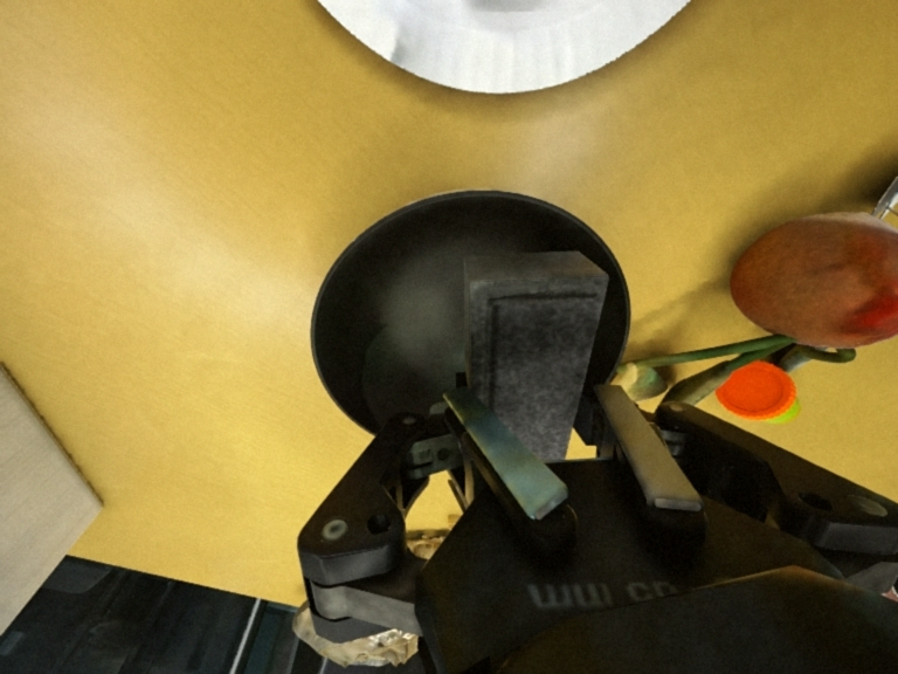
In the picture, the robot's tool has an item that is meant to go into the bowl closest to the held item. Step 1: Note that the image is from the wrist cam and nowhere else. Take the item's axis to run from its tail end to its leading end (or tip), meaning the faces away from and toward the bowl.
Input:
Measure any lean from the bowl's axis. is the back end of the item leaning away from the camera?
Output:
no
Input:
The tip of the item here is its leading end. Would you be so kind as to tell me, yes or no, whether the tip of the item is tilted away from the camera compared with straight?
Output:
Yes
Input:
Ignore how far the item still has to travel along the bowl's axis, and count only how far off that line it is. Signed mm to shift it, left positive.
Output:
19 mm
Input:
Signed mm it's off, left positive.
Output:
-19 mm
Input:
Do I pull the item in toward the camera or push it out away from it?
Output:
Pull it in toward the camera, 7 mm.
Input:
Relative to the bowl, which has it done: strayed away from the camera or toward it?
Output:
away
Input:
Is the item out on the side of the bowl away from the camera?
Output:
Yes
